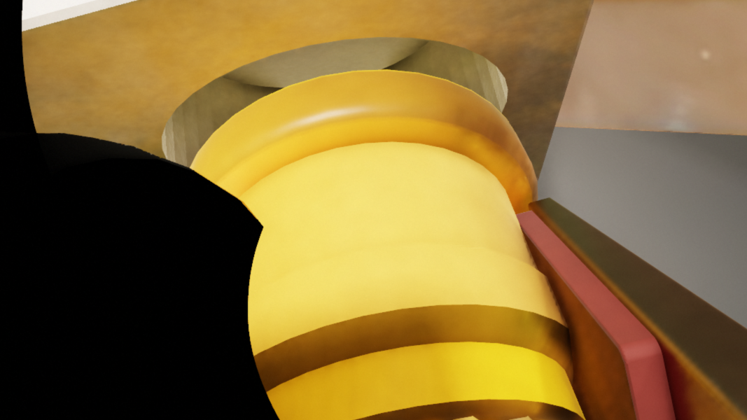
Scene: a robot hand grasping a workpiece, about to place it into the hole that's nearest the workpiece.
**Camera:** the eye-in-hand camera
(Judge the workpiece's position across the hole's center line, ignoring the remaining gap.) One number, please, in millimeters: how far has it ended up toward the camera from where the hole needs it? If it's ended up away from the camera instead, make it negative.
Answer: -0.9 mm
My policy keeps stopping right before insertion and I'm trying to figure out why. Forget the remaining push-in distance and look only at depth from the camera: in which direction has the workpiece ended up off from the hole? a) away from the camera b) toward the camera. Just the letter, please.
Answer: a
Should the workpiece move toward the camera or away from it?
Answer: toward
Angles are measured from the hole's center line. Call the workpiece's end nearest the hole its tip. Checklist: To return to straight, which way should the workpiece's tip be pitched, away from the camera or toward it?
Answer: The tip should be pitched 22° toward the camera.
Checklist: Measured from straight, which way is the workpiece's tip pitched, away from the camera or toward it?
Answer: The tip is pitched 22° away from the camera.
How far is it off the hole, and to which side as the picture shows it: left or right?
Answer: 0.9 mm to the right
